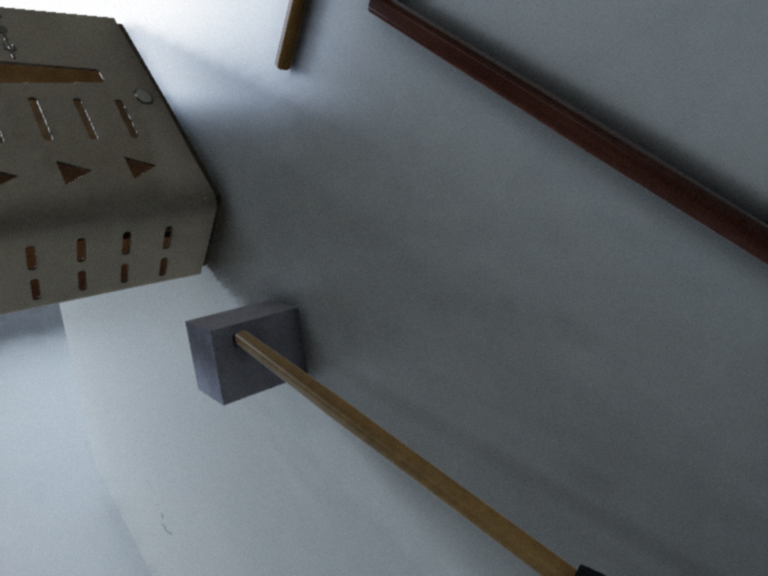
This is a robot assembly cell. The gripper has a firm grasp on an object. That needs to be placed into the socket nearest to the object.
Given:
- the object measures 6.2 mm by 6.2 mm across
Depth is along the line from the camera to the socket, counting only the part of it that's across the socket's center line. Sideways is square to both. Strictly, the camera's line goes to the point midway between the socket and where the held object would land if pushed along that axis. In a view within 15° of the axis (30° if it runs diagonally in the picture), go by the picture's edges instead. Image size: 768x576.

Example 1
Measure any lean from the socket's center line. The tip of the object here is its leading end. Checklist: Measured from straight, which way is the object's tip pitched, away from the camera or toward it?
The tip is pitched 2° away from the camera.

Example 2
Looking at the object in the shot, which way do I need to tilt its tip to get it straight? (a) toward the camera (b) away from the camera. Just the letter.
a

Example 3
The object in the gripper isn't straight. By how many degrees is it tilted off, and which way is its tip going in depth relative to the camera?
2°, tip away from the camera

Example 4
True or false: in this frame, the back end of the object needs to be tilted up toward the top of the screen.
True

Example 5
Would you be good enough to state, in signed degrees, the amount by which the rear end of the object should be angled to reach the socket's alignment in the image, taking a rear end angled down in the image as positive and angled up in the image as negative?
-7°

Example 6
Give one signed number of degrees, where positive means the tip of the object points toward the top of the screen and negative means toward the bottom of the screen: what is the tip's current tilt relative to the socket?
7

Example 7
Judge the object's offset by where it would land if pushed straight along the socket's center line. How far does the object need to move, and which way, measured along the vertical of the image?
1.2 mm toward the bottom

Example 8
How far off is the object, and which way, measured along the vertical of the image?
1.2 mm toward the top

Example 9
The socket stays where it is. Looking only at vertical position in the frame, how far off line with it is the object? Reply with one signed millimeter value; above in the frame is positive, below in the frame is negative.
+1.2 mm

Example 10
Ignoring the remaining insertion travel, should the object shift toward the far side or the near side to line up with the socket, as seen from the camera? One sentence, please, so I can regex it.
It should shift toward the far side.

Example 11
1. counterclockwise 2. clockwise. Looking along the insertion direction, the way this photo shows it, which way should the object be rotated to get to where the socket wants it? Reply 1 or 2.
2

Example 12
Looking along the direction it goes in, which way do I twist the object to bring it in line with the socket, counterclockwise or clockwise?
Twist it 8° clockwise.
